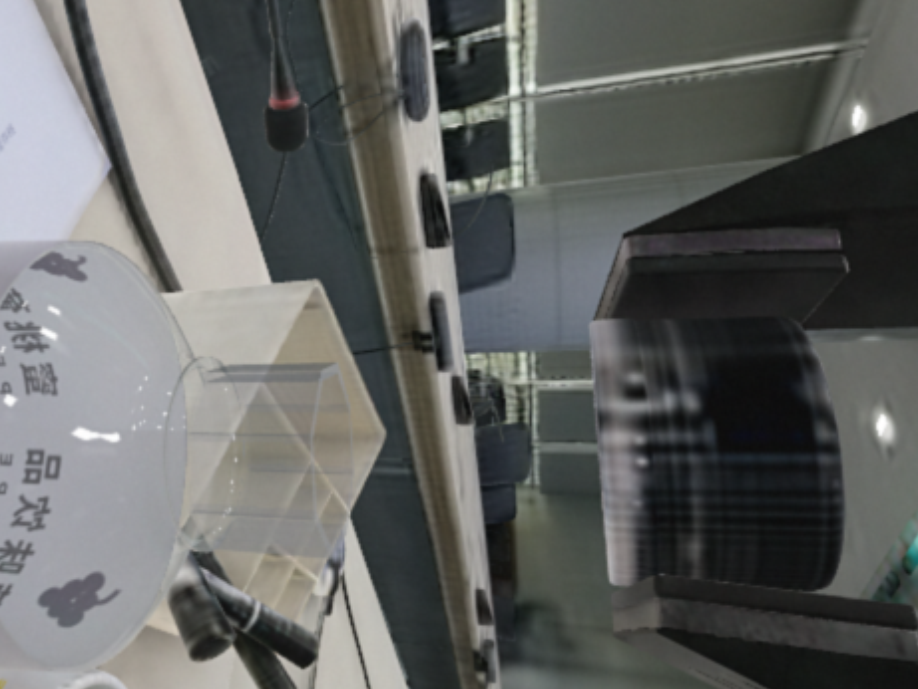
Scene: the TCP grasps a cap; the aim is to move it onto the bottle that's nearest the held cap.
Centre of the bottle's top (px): (334, 456)
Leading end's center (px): (598, 449)
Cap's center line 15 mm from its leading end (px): (748, 450)
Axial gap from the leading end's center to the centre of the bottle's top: 32.0 mm
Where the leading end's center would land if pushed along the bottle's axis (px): (340, 444)
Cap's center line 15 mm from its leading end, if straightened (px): (746, 452)
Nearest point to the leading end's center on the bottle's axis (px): (602, 463)

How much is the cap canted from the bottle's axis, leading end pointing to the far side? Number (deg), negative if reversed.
5

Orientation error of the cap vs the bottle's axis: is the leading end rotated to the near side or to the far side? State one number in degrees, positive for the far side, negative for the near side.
5

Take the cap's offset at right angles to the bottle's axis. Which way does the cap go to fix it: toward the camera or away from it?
Toward the camera, 3.6 mm.

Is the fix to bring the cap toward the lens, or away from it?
Toward the lens, 3.6 mm.
